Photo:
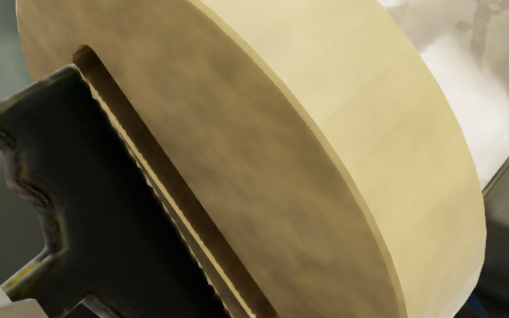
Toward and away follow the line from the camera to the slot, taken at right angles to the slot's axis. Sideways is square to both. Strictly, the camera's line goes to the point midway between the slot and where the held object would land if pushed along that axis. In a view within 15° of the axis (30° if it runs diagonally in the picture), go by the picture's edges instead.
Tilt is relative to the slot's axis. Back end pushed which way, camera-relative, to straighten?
Away from the camera.

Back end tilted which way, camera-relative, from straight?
Toward the camera.

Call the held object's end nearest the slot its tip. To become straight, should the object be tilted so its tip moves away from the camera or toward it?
It should be tilted so its tip moves toward the camera.

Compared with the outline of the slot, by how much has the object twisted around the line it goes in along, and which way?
Clockwise, 6°.

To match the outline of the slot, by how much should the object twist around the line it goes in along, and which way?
Anticlockwise, 6°.

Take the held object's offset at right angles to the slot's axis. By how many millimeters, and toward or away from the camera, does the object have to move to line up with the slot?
2.7 mm toward the camera.

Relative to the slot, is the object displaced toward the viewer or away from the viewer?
Away from the viewer

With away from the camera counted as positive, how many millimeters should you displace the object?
-2.7 mm
